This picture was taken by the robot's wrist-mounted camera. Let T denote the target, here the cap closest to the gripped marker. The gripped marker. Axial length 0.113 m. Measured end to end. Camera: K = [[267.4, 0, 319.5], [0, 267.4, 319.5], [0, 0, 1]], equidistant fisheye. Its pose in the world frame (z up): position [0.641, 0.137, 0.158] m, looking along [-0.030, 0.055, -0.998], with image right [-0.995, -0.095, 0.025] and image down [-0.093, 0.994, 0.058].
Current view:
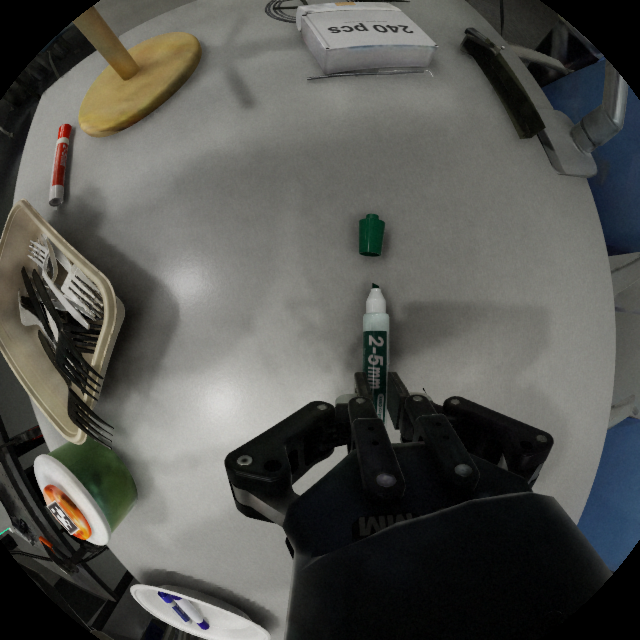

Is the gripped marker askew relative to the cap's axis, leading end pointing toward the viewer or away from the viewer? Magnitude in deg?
10° away
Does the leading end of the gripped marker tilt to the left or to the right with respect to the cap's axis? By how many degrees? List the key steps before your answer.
Leading end at [374, 282]
50 mm back along its center line: [374, 357]
If it were straight, that would be at [366, 355]
The difference has a component of 7.5 px to the right
At about 1.49 px/mm, that's 7.5 / 1.49 = 5.0 mm
Its back end leans asin(5.0 / 50) = 6° that way, so its leading end points to the left
Answer: 6° left
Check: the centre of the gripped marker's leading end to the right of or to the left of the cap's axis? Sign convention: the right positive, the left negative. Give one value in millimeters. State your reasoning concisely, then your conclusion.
Leading end at [374, 282], cap at [369, 254]
Gap along the axis ≈ 19.0 mm
Pushed straight in, it lands at [376, 255]
Its miss has a component of 6.6 px to the right
Scale that way ≈ 1.46 px/mm
Offset = 6.6 / 1.46 = 4.5 mm
Answer: 4.5
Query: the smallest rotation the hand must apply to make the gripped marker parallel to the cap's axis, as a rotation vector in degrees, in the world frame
[-11, 0, -4]
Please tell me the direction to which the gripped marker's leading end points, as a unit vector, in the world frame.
[0.06, -0.98, -0.19]
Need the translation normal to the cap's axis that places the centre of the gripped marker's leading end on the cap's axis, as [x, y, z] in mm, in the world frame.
[4.9, 0.0, 1.0]
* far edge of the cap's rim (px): [369, 256]
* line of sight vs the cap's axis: 78°
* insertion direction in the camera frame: [0.09, -0.99, -0.06]
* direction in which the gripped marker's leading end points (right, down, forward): [0.03, -0.99, 0.14]
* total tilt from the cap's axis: 12°
